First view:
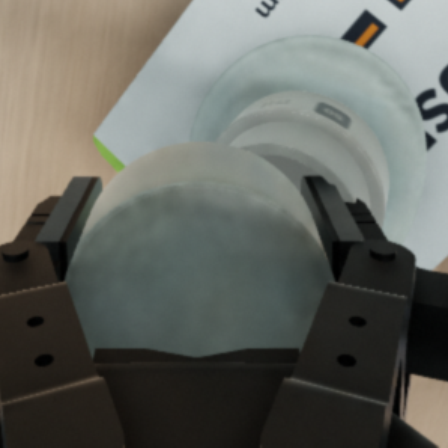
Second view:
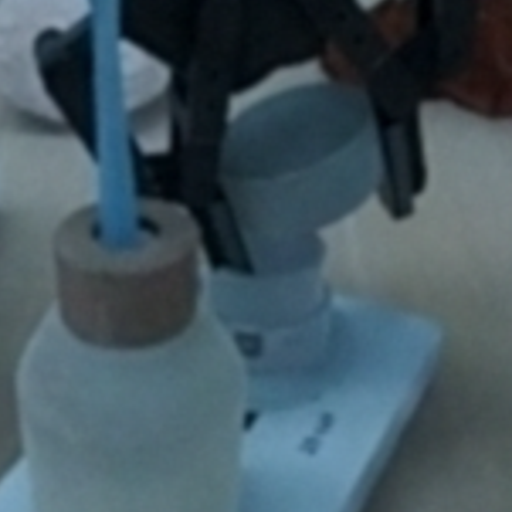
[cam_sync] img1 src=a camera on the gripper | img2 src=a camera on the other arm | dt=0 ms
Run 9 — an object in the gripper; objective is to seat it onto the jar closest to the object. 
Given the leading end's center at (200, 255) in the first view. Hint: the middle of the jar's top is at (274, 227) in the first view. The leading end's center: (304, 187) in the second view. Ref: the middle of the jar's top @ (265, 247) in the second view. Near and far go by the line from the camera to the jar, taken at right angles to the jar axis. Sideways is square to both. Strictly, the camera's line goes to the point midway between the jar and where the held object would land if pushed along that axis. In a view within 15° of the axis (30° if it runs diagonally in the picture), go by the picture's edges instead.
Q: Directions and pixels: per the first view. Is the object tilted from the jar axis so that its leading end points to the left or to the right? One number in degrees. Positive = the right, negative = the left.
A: -16.3
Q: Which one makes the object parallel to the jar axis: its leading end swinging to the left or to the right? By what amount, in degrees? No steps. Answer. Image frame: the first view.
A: 16.3 deg right
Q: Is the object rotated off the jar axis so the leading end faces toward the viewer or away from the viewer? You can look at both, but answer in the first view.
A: Away
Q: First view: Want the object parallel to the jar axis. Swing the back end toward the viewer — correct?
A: No
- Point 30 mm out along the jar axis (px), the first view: (242, 292)
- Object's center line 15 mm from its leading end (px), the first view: (199, 292)
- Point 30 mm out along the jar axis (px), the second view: (270, 168)
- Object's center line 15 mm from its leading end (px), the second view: (294, 150)
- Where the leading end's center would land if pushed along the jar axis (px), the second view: (298, 246)
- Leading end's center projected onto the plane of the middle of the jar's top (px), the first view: (229, 212)
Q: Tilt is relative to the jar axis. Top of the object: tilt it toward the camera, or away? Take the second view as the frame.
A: Away
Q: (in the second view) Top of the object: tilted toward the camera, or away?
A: Toward
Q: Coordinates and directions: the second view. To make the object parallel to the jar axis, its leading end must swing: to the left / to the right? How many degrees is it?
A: 17.6 deg left
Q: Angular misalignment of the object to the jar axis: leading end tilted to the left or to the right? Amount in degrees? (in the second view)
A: 17.6 deg right
